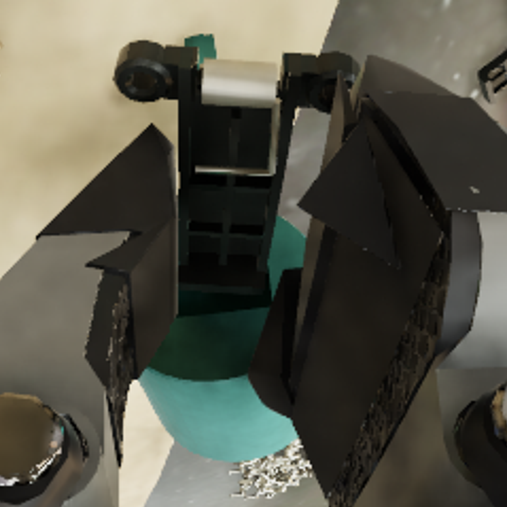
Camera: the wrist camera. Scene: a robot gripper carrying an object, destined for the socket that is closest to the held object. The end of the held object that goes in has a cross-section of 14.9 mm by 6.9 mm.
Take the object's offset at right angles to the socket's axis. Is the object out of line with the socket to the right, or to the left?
right

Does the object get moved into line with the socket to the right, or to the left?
left

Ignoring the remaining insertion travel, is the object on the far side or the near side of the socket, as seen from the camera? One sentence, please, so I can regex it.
It is on the near side.

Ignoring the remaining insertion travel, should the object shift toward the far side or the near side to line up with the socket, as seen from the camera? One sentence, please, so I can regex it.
It should shift toward the far side.

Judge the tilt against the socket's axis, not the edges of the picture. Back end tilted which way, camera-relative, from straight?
Toward the camera.

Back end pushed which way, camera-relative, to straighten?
Away from the camera.

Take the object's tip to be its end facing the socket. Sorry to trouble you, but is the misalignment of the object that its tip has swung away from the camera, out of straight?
Yes

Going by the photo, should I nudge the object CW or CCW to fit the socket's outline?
Nudge it 6° CCW.

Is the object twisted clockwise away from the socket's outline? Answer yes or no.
Yes

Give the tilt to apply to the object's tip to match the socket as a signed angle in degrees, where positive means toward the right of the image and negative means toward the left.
+9°
